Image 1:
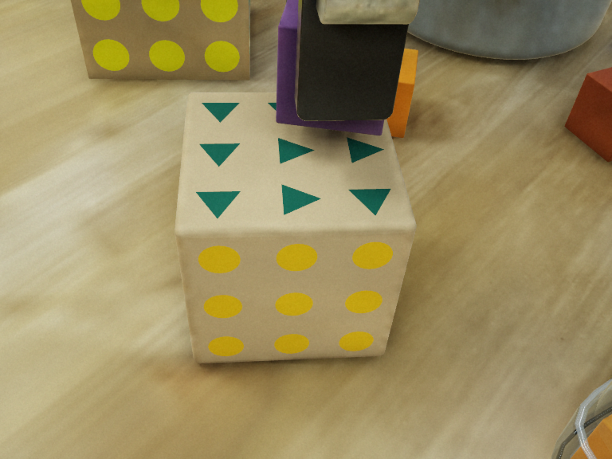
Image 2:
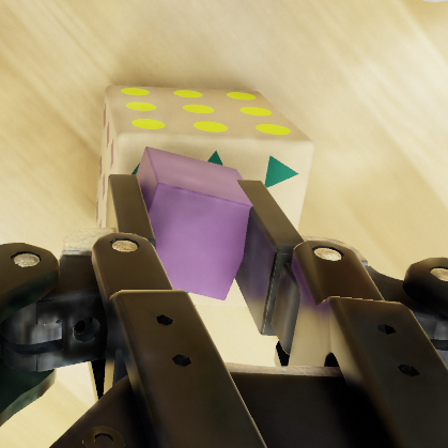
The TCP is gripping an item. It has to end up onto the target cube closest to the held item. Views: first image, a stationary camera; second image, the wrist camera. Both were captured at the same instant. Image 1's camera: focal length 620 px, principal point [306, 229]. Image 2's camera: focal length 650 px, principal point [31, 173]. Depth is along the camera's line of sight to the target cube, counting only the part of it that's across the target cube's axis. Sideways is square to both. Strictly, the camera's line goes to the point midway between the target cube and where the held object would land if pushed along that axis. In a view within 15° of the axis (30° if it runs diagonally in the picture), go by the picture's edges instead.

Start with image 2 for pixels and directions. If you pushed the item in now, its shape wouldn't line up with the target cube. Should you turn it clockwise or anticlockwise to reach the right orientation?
Turn it anticlockwise.

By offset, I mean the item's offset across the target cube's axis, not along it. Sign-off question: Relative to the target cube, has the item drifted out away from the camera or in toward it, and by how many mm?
In toward the camera, 14.9 mm

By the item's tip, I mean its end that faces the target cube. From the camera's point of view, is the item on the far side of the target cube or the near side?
The near side

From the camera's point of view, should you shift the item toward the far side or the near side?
The far side

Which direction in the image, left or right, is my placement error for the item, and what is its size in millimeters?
Left, 4.3 mm

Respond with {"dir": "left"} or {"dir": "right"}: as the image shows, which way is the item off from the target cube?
{"dir": "left"}
